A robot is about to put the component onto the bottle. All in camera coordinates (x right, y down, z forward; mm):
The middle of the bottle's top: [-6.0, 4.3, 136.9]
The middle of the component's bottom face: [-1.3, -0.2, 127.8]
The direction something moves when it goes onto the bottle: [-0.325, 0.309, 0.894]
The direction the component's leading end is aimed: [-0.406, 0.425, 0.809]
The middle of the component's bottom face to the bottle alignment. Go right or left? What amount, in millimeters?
1.1 mm left
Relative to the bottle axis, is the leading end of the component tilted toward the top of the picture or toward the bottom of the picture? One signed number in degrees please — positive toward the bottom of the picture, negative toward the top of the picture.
7.8
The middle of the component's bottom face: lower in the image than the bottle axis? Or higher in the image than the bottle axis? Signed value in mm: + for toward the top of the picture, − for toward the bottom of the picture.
1.3
